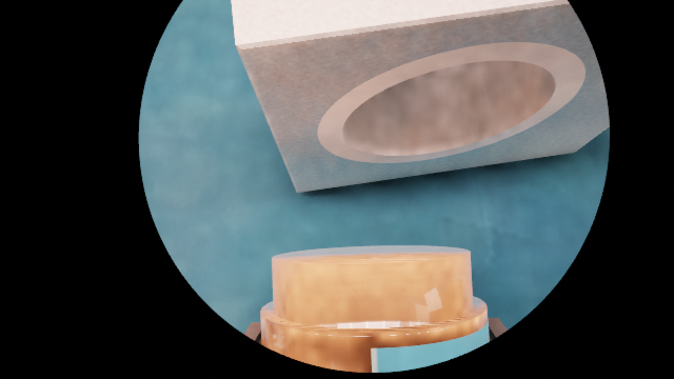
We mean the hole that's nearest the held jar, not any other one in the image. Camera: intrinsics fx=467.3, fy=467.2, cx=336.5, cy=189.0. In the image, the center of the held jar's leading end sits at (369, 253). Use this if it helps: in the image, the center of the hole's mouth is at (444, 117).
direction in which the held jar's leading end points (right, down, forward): [-0.04, -1.00, 0.05]
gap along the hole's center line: 42.7 mm
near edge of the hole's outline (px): (448, 67)
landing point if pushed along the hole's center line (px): (350, 132)
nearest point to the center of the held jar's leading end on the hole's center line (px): (471, 237)
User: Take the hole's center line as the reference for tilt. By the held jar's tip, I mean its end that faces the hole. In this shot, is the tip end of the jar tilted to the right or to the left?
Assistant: It's tilted to the right.
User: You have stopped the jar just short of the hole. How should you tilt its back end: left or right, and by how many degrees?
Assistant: Right, 8°
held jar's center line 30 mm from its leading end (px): (373, 346)
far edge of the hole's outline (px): (442, 150)
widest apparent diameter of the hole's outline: 219 px
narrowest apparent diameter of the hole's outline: 80 px
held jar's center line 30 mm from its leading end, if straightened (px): (385, 349)
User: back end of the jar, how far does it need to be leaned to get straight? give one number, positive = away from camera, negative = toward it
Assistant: -12°
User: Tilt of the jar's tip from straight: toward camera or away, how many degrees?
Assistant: Toward, 12°
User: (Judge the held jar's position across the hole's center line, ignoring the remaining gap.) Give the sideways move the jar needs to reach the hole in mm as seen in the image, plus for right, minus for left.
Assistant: +33.2 mm
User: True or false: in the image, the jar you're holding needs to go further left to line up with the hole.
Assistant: False
